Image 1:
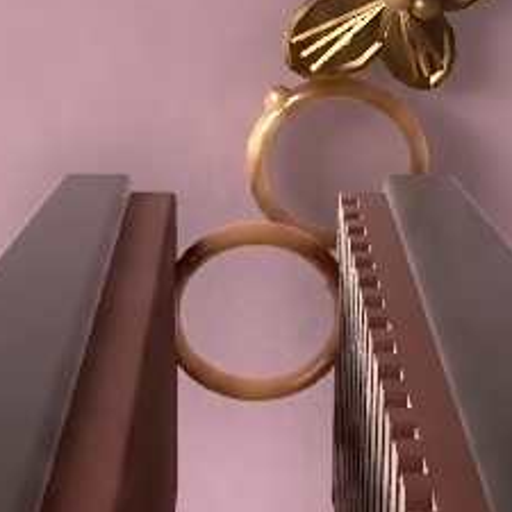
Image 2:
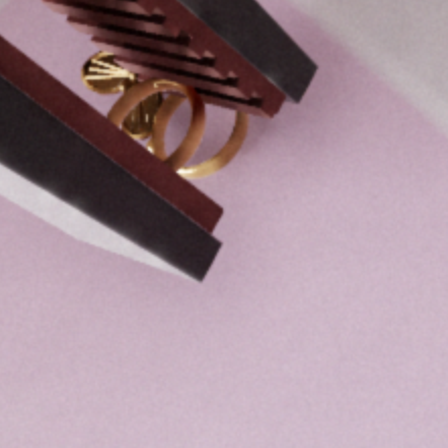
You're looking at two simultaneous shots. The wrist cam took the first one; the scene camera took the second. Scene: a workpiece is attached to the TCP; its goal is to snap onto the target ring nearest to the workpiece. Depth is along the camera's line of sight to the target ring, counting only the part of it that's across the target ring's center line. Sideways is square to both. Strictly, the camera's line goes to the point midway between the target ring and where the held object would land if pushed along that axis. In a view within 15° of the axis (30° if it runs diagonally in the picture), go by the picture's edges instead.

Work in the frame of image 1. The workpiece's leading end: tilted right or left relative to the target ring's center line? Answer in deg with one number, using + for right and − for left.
-3
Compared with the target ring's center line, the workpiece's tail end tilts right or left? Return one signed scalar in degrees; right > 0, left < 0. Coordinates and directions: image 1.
3
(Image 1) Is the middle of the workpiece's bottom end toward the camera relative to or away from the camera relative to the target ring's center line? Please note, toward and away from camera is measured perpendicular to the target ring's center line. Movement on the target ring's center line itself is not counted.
away
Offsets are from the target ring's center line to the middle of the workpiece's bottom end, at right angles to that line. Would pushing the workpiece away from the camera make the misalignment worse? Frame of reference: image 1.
Yes
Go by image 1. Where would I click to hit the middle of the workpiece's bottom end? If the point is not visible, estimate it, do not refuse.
[261, 303]
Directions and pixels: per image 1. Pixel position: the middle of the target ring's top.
[331, 168]
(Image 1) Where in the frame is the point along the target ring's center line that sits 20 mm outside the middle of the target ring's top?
[325, 297]
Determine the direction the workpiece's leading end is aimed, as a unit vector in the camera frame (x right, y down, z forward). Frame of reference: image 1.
[0.02, -0.52, 0.85]
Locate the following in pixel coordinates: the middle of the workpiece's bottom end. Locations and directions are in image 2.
[158, 131]
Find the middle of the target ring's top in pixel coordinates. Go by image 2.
[192, 125]
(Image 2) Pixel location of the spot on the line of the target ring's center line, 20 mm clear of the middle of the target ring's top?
[100, 50]
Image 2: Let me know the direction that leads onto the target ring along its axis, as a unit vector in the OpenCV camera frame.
[0.42, 0.48, 0.77]
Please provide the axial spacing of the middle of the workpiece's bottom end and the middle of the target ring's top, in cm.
1.10 cm
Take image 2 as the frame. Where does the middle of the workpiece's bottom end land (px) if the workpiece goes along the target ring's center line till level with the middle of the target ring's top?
[208, 169]
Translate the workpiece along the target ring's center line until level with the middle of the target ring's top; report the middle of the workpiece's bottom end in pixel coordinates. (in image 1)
[269, 233]
